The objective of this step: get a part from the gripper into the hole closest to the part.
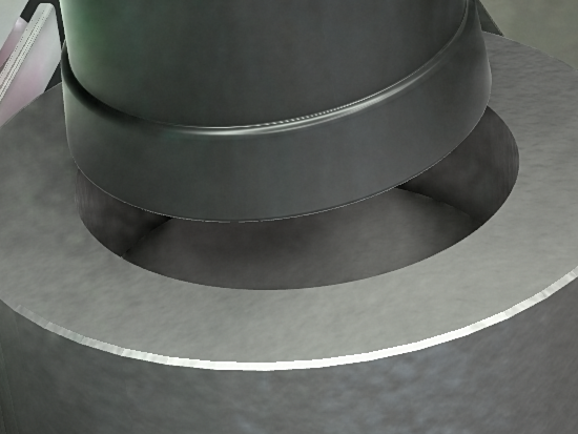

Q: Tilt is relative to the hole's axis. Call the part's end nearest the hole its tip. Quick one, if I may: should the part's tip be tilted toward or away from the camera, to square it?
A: Toward
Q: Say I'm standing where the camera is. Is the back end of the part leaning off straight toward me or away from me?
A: Toward
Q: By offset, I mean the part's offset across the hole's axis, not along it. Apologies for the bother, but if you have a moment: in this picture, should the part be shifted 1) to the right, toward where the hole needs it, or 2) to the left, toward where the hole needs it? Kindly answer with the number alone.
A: 1
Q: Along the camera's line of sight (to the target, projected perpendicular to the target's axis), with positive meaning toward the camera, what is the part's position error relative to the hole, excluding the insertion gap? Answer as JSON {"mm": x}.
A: {"mm": -6.8}
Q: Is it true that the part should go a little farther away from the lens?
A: No
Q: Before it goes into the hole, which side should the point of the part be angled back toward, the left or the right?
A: It should be angled back toward the left.
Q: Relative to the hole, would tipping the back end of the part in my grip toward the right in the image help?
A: Yes
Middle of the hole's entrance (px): [295, 164]
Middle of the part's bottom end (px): [278, 101]
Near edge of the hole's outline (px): [307, 288]
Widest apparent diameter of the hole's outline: 445 px
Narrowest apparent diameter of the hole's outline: 226 px
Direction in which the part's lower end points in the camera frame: [0.15, 0.80, 0.59]
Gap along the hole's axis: 9.2 mm
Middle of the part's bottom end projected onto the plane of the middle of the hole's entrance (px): [282, 146]
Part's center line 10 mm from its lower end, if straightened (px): [273, 50]
